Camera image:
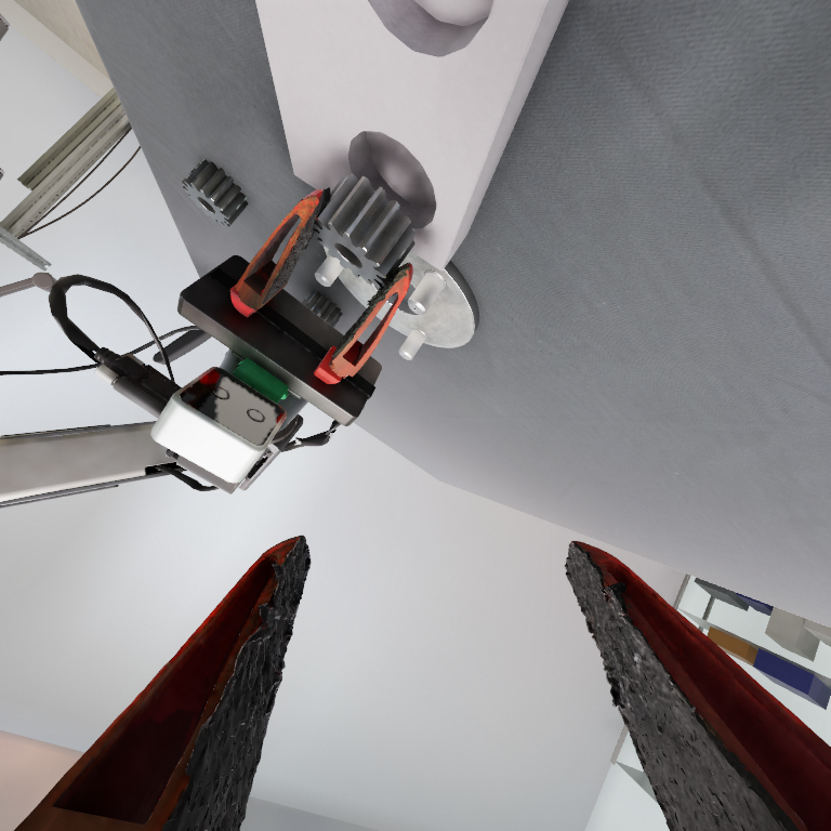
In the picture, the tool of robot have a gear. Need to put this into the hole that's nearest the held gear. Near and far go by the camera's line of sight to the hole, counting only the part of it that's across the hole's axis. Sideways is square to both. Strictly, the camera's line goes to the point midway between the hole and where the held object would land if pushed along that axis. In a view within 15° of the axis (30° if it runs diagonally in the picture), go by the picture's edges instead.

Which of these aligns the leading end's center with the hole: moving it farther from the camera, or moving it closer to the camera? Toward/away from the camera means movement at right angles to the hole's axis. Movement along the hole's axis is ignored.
closer
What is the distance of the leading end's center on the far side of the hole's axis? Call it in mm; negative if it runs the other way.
10
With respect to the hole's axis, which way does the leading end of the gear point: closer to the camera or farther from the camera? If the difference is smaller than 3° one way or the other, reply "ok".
closer
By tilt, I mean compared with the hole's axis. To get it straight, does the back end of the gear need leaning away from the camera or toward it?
Toward the camera
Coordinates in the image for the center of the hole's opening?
[391, 185]
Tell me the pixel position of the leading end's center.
[379, 213]
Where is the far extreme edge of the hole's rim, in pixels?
[374, 208]
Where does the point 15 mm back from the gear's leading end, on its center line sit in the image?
[360, 238]
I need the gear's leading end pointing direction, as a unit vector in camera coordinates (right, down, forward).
[0.56, -0.82, 0.08]
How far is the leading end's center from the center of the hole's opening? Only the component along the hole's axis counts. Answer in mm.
8 mm
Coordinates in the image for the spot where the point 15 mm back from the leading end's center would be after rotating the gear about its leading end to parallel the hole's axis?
[361, 236]
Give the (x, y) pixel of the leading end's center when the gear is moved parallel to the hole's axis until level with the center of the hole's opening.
[388, 201]
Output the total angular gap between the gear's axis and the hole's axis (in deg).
8
